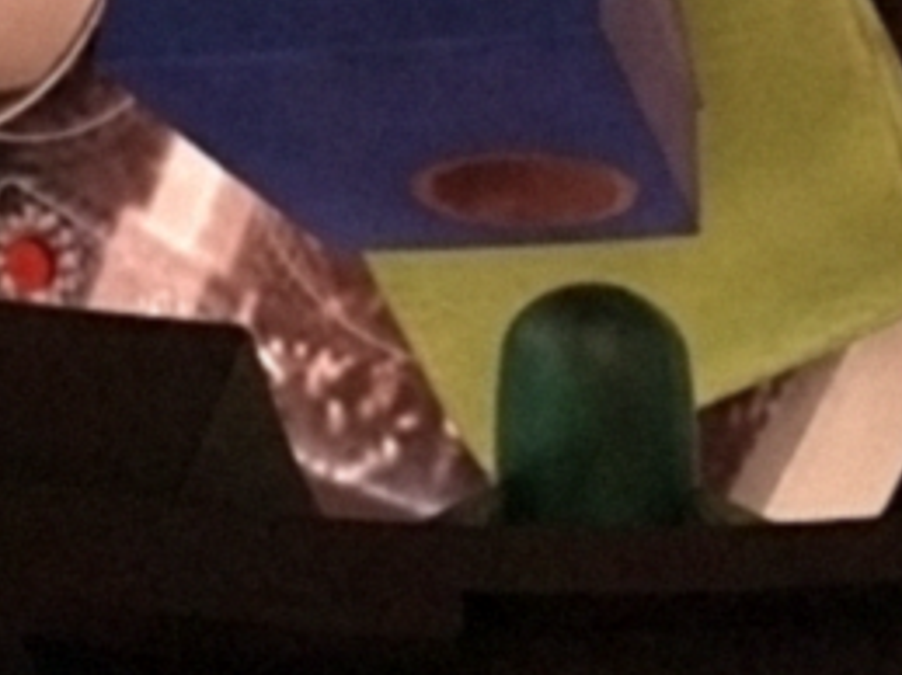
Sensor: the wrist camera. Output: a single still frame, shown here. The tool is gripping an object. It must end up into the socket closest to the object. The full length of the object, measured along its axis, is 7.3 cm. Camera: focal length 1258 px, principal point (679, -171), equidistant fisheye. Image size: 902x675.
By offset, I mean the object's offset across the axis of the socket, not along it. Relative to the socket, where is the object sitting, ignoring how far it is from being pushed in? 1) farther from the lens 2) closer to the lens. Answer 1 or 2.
2
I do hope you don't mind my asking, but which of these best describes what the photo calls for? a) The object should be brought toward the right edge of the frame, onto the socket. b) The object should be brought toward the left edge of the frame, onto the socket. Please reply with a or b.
b
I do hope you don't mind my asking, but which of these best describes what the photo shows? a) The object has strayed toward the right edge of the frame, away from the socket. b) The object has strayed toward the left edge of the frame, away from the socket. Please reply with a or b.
a
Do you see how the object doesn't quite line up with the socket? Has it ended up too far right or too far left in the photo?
It's ended up too far right.
